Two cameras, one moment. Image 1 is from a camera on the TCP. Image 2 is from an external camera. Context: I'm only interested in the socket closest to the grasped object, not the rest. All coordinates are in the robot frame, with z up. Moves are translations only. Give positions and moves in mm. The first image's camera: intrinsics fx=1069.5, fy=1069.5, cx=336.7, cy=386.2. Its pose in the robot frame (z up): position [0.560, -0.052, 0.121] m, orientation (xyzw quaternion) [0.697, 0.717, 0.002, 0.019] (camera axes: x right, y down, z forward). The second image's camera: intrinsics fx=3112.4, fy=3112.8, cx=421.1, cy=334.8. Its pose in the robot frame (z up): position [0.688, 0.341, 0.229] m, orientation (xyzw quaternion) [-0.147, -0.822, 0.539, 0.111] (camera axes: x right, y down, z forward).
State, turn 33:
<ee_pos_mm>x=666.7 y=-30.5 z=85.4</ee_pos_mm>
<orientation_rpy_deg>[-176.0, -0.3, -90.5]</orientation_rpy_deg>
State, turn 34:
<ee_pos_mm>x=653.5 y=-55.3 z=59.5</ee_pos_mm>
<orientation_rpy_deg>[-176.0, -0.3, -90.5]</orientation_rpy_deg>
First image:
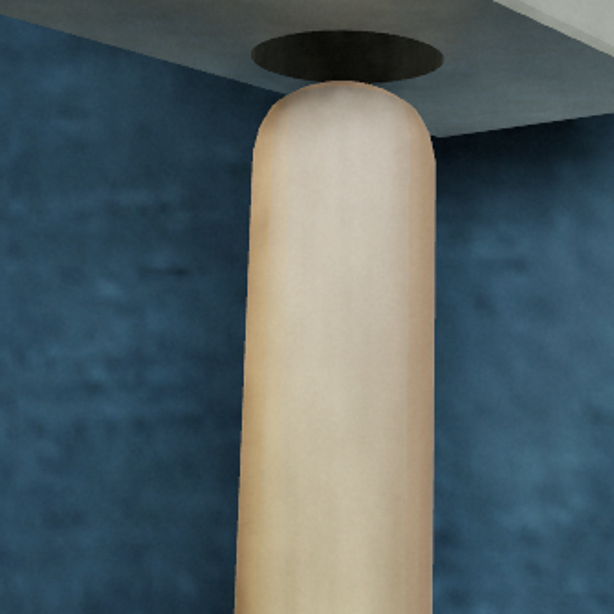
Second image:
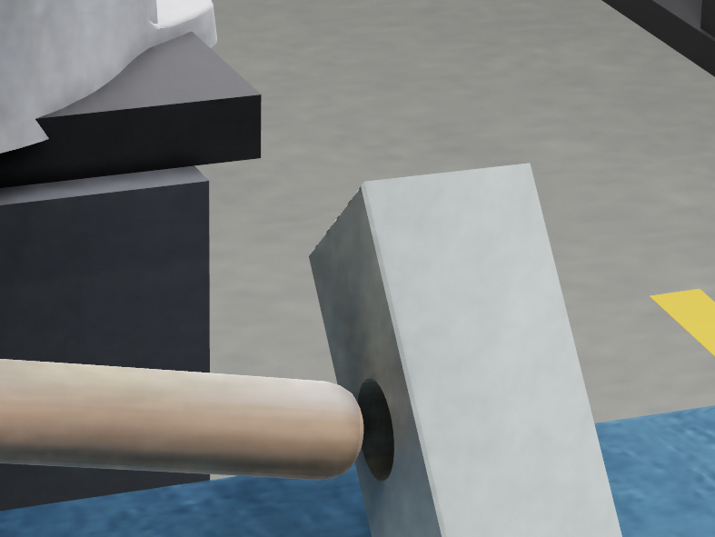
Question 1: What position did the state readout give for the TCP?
x=653.5 y=-55.3 z=59.5
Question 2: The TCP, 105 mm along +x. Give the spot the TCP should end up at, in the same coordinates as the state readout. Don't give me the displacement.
x=758.5 y=-55.3 z=59.5
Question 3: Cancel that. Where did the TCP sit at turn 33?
x=666.7 y=-30.5 z=85.4
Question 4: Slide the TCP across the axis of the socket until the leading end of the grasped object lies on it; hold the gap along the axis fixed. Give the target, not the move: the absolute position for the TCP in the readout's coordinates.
x=653.5 y=-55.3 z=59.5
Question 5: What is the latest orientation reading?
[-176.0, -0.3, -90.5]
